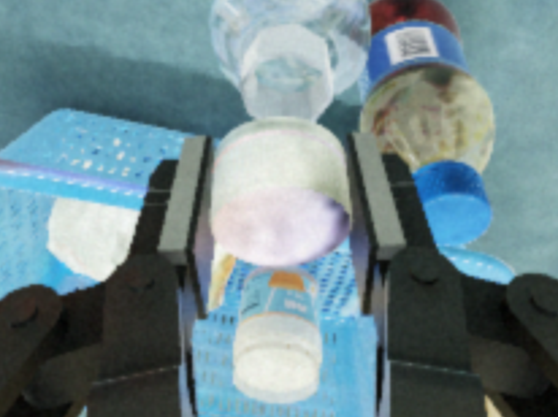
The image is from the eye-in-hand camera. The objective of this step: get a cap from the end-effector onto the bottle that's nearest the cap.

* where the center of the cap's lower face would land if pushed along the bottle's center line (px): [284, 103]

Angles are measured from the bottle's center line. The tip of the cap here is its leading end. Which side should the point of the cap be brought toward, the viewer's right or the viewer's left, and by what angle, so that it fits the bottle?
The viewer's right, 5°
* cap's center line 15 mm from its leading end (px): [281, 212]
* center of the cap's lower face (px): [279, 162]
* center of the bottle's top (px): [285, 92]
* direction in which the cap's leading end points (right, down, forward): [-0.02, -0.70, 0.71]
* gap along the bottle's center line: 0.0259 m

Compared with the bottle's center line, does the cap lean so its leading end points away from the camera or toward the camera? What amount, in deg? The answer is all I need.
7 deg toward

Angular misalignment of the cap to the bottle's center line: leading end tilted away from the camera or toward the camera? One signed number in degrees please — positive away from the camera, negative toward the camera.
-7

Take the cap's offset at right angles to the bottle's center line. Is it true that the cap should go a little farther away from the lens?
No

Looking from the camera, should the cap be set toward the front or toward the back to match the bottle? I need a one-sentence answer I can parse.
It should be set toward the front.
